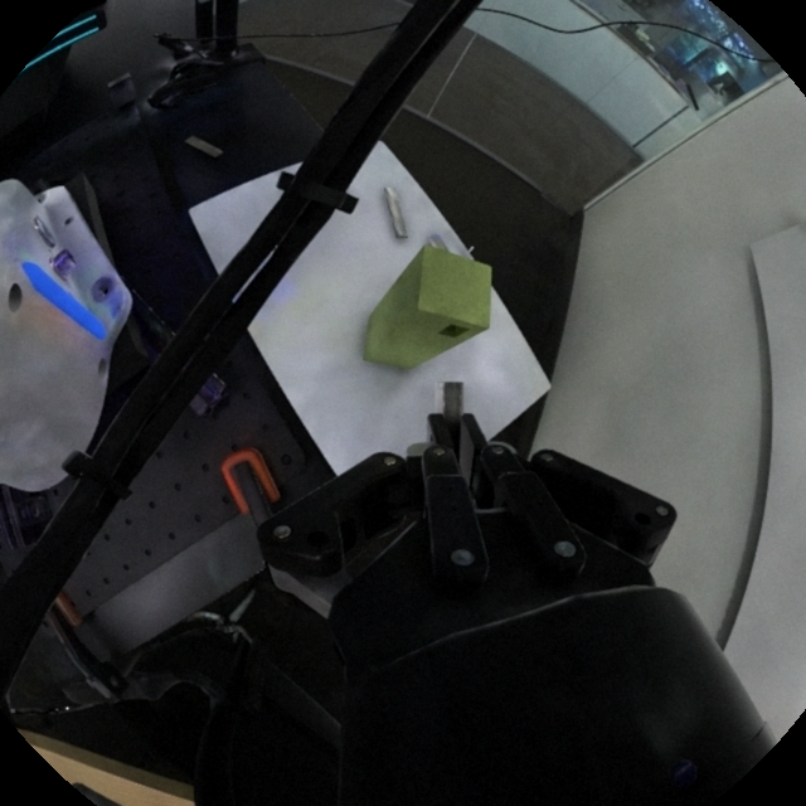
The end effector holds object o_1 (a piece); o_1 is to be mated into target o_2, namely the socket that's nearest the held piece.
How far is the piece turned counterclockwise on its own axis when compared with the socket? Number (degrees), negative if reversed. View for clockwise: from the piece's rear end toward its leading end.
9
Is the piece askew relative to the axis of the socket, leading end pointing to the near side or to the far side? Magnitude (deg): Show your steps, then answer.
If it were straight, the piece would be seen about 77° from end-on
It's seen about 88° from end-on
Its rear end leans 88 - 77 = 11° to the far side, so its leading end points to the near side
=> 11° to the near side
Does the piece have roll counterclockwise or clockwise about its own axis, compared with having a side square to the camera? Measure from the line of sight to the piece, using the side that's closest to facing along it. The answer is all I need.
Clockwise
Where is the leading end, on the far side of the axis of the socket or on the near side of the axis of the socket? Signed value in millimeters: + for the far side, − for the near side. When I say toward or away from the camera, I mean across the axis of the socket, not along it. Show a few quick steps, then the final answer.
Leading end at (449, 381), socket at (453, 331)
Gap along the axis ≈ 26.5 mm
Pushed straight in, it lands at (453, 331)
Its miss has a component of 0.1 px to the far side
Scale that way ≈ 0.69 px/mm
Offset = 0.1 / 0.69 = 0.1 mm
=> 0.1
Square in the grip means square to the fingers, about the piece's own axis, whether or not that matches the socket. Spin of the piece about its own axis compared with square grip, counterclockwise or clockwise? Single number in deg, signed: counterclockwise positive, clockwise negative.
-8
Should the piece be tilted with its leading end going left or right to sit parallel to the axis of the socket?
Right
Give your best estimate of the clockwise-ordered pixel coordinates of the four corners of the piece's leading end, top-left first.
(435, 382), (444, 381), (463, 381), (453, 382)
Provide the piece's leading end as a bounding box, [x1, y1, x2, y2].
[435, 381, 463, 382]
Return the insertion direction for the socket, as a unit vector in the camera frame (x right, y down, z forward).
[0.11, -0.98, 0.15]
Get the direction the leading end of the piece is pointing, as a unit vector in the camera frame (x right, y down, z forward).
[0.01, -1.00, -0.02]
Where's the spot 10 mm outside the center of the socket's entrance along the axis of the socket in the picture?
(451, 349)
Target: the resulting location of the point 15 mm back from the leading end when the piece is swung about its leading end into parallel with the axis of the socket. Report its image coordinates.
(446, 411)
